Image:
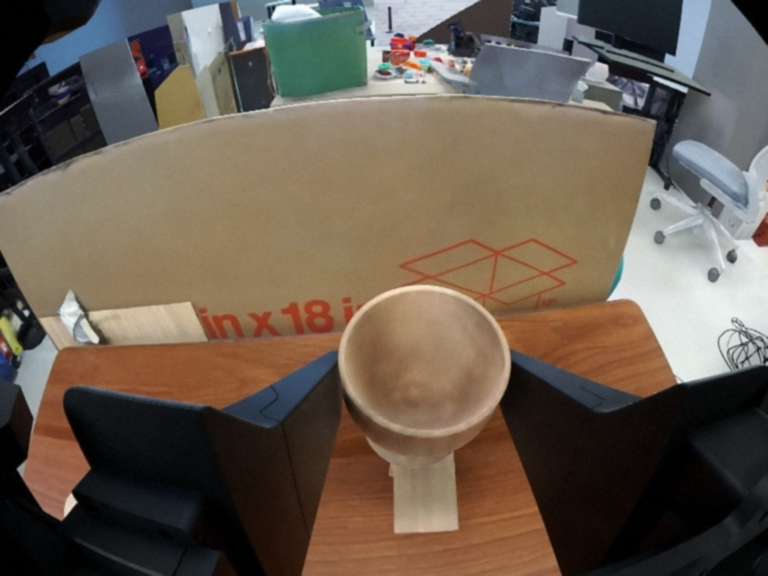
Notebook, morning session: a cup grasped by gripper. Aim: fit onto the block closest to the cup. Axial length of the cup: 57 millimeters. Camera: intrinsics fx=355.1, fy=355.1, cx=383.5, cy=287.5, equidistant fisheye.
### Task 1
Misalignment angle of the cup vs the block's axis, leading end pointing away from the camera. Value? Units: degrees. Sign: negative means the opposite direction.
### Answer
1
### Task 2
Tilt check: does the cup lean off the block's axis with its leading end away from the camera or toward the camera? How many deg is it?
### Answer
Away, 1°
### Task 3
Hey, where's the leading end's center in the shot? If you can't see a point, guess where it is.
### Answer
(413, 418)
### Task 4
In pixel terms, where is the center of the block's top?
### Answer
(423, 441)
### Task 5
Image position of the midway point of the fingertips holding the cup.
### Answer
(414, 367)
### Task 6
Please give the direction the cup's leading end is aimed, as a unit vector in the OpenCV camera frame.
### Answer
[0.02, 0.63, 0.78]
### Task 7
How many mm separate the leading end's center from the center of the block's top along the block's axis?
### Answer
32 mm
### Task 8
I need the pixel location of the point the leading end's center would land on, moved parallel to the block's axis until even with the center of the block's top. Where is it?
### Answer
(410, 439)
